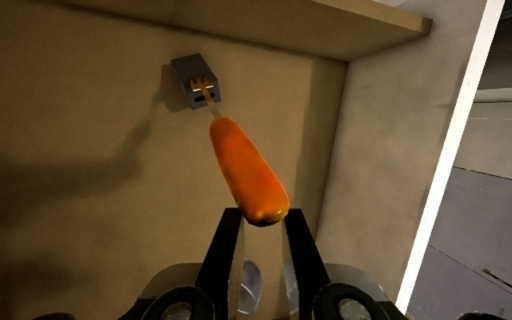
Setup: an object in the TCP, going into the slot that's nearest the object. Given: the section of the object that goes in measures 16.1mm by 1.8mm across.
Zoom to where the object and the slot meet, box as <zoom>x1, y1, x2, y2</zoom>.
<zoom>130, 30, 240, 140</zoom>
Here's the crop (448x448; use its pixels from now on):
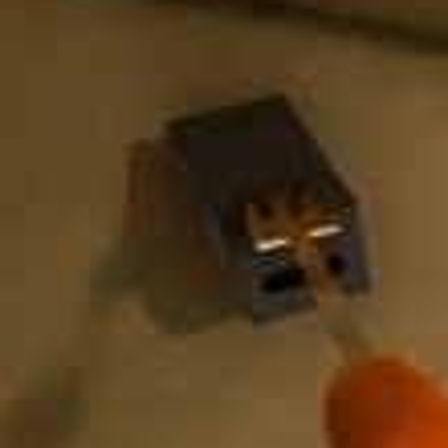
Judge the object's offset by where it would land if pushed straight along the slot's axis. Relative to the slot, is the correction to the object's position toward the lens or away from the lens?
Away from the lens
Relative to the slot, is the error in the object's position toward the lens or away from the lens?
Toward the lens
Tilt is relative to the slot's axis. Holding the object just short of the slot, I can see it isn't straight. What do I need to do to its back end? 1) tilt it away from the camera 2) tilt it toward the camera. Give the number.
1
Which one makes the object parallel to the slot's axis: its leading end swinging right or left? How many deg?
left, 1 degree
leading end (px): (272, 190)
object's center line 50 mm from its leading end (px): (325, 284)
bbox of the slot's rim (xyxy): [263, 254, 344, 294]
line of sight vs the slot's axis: 38 degrees
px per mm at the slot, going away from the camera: 3.6
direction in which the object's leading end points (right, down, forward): [-0.38, -0.60, 0.70]
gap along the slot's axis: 1 mm
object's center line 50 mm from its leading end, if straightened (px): (359, 334)
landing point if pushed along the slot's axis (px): (271, 187)
